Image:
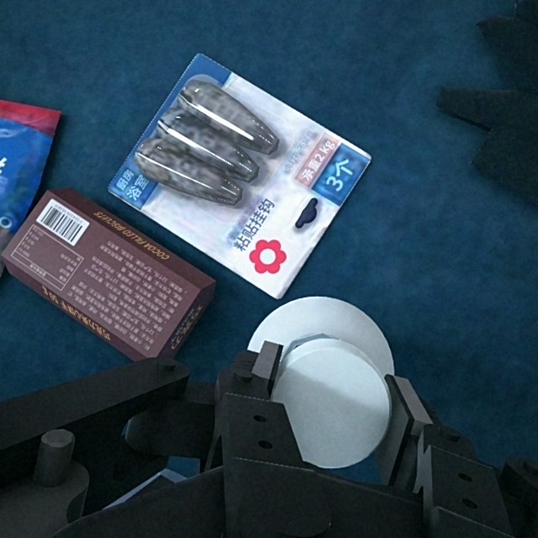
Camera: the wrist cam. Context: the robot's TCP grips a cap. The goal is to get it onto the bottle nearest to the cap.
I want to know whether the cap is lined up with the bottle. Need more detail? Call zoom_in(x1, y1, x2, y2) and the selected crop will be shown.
zoom_in(240, 290, 420, 470)
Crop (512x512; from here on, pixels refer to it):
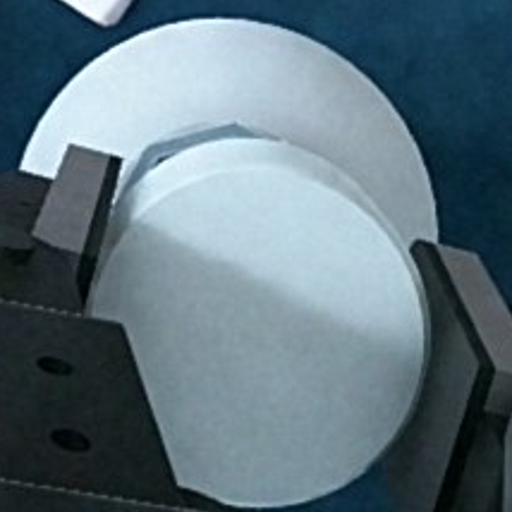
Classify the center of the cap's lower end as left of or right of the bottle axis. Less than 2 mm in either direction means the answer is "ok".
right
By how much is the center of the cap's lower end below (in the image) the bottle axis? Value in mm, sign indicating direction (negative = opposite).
5.3
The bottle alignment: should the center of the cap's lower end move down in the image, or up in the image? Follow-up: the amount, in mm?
up, 5.3 mm
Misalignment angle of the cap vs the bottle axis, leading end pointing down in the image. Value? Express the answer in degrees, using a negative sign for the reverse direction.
-9
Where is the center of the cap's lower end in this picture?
(247, 294)
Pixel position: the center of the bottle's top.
(221, 243)
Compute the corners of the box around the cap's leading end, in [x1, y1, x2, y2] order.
[91, 138, 405, 452]
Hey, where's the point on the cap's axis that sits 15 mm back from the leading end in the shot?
(254, 328)
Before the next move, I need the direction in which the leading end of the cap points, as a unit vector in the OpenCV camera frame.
[0.07, 0.03, 1.00]
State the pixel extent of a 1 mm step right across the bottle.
8.0
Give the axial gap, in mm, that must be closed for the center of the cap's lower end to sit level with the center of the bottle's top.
Hard to tell from nearly end-on: about 8 to 27 mm. A look from the side would help.
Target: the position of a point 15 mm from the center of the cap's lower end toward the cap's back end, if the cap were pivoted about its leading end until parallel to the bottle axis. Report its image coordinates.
(250, 305)
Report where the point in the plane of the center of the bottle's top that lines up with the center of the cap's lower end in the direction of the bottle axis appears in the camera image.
(244, 287)
